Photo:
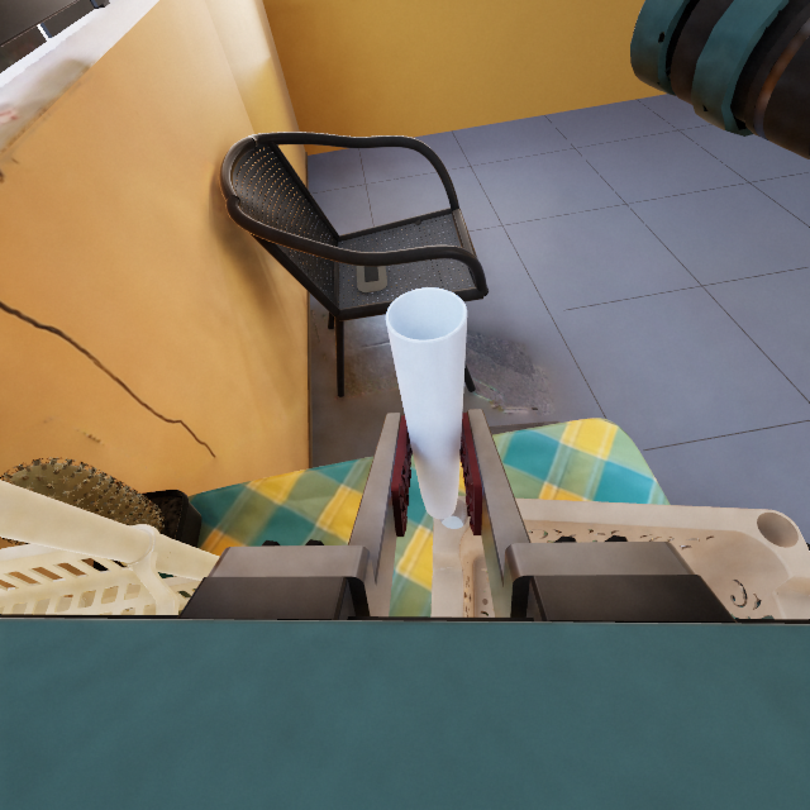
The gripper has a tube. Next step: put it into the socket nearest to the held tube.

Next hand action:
Tilt the tube's tail end 3° nearer to the camera, pivoting on its bottom. Shift the tube 7 mm to the right and 1 mm further from the camera. Then guide it straight in.
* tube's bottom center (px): [440, 504]
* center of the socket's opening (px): [453, 513]
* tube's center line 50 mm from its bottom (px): [437, 457]
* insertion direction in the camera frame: [0.09, 0.53, 0.84]
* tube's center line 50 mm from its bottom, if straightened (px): [440, 464]
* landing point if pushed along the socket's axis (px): [440, 513]
